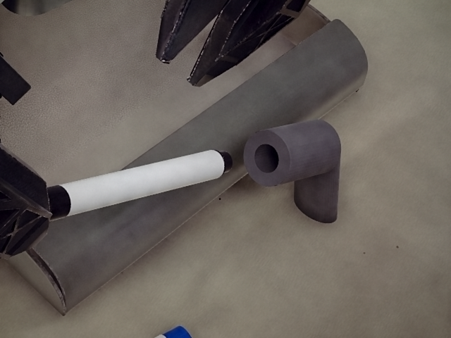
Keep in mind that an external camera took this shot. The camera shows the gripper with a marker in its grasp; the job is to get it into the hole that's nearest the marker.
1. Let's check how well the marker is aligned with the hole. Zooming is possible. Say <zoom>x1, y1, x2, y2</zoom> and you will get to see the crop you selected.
<zoom>140, 60, 290, 210</zoom>
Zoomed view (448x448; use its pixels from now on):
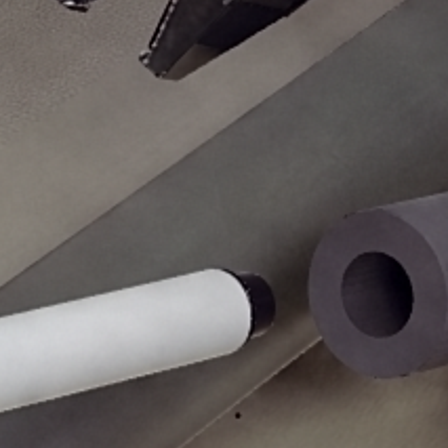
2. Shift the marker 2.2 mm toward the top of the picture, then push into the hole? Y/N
No. That move goes the wrong way. Swing the marker's tail end 6° toward the viewer, pivoting on its leading end. Shift the marker 2.2 mm toward the bottom of the picture. Then push it straight in.
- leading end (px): (252, 303)
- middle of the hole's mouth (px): (377, 294)
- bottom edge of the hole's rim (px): (387, 337)
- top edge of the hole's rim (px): (366, 252)
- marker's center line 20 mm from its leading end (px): (126, 334)
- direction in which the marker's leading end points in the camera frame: [0.66, -0.16, 0.73]
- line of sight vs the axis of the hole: 36°
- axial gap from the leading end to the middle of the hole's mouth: 23.4 mm
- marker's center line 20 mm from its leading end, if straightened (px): (139, 329)
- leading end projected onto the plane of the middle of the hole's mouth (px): (375, 275)
